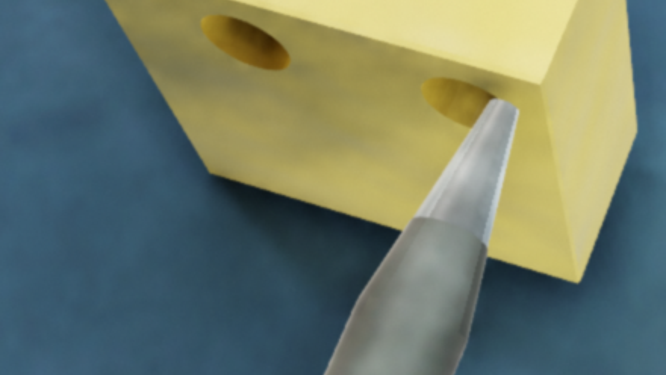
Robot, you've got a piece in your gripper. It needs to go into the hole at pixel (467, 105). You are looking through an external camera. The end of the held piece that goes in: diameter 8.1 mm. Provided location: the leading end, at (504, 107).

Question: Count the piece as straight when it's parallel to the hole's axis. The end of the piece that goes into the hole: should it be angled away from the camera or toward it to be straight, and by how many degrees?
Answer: Away from the camera, 2°
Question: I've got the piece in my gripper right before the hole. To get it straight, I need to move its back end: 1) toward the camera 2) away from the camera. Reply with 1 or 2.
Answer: 1
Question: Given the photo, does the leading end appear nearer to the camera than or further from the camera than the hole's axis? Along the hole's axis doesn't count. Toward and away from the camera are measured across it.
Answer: nearer
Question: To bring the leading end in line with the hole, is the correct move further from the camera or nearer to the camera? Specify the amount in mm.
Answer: 8.4 mm further
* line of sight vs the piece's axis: 67 deg
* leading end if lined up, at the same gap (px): (457, 127)
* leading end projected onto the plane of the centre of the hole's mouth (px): (514, 83)
